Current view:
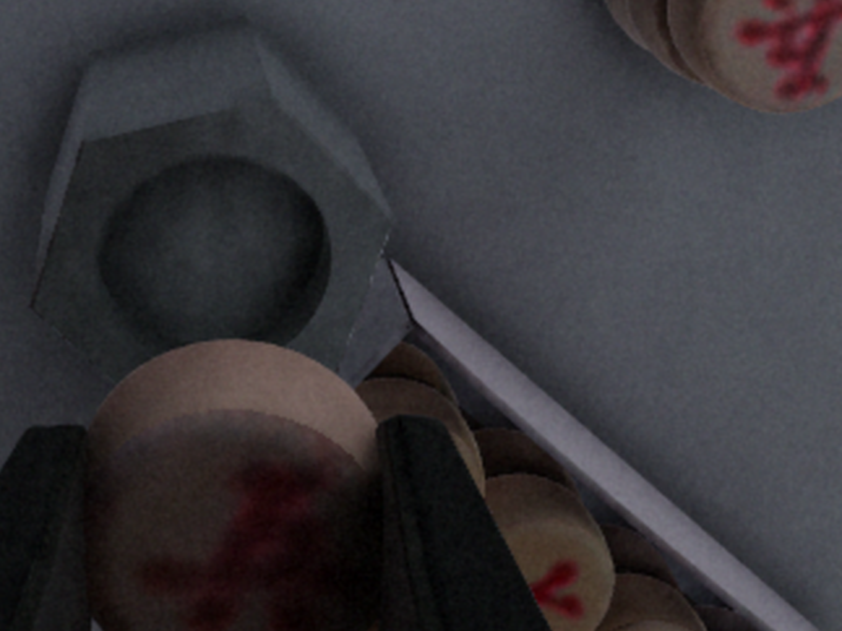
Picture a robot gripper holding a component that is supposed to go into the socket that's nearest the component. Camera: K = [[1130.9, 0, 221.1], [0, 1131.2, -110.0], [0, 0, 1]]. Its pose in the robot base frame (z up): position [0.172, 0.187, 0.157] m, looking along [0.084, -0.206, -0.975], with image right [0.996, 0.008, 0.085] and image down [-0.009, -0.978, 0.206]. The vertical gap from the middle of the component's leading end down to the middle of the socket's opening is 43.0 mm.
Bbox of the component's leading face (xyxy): [82, 331, 386, 597]
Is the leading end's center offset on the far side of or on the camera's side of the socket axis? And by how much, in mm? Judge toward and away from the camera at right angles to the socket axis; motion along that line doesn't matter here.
Camera's side, 6.3 mm
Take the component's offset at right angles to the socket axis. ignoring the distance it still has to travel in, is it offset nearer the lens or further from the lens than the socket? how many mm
nearer the lens, 6.3 mm
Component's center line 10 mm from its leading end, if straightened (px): (246, 559)
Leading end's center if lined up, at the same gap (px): (252, 528)
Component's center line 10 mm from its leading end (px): (232, 559)
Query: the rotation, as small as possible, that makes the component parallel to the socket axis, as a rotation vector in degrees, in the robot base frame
[0, 6, 0]
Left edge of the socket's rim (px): (95, 284)
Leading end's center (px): (234, 467)
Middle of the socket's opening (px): (213, 265)
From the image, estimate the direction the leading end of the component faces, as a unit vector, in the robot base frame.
[0.11, 0.00, -0.99]
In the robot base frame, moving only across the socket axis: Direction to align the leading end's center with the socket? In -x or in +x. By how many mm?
+x, 1.7 mm
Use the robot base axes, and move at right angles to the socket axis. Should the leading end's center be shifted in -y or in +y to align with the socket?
-y
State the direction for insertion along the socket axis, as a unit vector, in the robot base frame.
[0.00, 0.00, -1.00]
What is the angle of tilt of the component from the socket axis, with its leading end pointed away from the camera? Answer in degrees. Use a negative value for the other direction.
1.0
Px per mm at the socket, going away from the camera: 7.3
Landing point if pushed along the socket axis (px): (200, 219)
